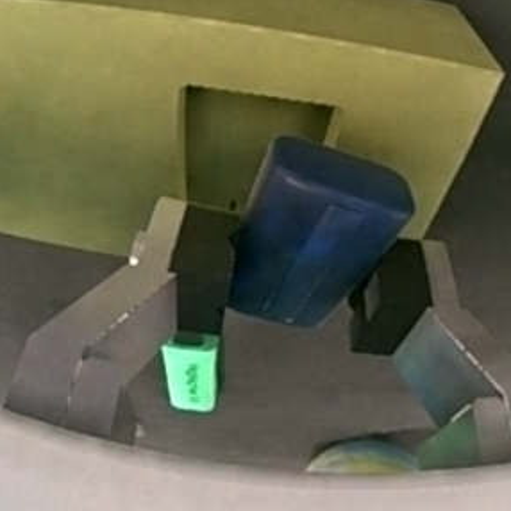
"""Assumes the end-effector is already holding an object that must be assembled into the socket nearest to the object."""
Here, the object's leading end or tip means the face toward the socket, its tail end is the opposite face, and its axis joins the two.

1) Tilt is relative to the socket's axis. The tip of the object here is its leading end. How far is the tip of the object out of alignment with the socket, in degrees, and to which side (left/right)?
4 degrees, right
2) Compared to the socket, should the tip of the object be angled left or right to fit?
Left.
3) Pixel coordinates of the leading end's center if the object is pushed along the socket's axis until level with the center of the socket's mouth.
[303, 199]
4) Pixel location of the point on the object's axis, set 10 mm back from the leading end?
[302, 259]
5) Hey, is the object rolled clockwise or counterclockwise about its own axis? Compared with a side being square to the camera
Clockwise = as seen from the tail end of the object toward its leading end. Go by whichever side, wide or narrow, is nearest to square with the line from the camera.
Clockwise
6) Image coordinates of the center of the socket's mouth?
[248, 184]
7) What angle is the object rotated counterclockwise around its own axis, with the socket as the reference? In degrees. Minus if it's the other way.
-11
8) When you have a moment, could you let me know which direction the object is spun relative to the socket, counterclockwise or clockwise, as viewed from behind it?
Clockwise
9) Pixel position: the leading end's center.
[304, 220]
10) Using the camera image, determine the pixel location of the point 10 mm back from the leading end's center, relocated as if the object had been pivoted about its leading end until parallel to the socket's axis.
[306, 262]
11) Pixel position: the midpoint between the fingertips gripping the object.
[298, 243]
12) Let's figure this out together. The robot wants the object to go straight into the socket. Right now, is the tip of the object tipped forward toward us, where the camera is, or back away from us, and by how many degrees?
Back away from us, 4 degrees.
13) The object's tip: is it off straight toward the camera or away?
Away, by 4°.
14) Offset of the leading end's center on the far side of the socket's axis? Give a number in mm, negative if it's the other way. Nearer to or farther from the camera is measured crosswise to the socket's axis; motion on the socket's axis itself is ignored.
+3.9
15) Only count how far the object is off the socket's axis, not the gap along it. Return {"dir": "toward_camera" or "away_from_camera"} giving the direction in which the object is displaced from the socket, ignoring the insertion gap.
{"dir": "away_from_camera"}
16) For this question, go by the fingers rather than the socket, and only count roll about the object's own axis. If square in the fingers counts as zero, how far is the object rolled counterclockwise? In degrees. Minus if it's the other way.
-9
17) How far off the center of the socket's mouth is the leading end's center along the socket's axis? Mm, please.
5.6 mm
